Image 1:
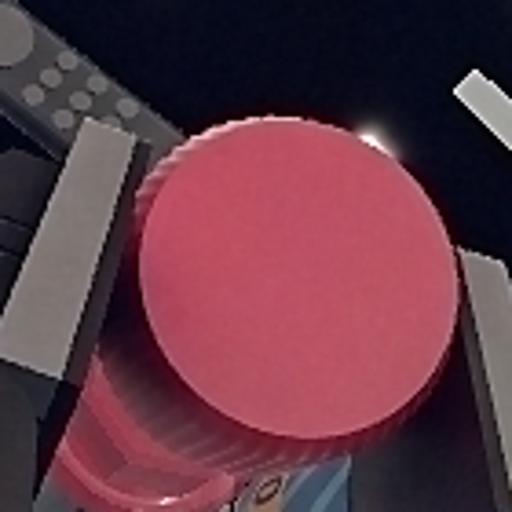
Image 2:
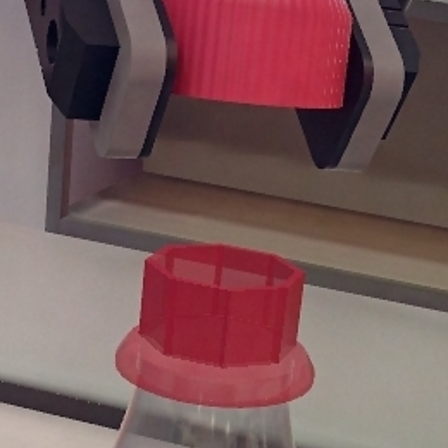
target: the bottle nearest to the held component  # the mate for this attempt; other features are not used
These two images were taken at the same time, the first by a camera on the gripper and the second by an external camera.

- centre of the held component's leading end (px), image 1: (252, 317)
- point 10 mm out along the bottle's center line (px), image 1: (210, 351)
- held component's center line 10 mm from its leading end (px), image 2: (248, 27)
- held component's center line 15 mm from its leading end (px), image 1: (301, 275)
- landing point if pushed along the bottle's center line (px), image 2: (224, 262)
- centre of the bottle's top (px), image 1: (185, 375)
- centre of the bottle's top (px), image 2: (225, 266)

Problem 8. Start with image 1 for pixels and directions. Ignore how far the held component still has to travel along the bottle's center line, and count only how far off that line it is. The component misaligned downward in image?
Yes

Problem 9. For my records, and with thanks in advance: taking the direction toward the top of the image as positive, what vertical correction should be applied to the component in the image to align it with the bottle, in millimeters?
+1.5 mm

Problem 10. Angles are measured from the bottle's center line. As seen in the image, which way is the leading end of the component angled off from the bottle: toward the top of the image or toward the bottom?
top
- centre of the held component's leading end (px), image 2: (241, 95)
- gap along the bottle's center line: 26.3 mm

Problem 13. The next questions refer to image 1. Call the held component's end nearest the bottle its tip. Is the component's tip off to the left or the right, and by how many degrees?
The right, 3°

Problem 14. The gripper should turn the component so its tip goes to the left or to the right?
So the tip goes to the left.
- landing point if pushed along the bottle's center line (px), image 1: (178, 387)
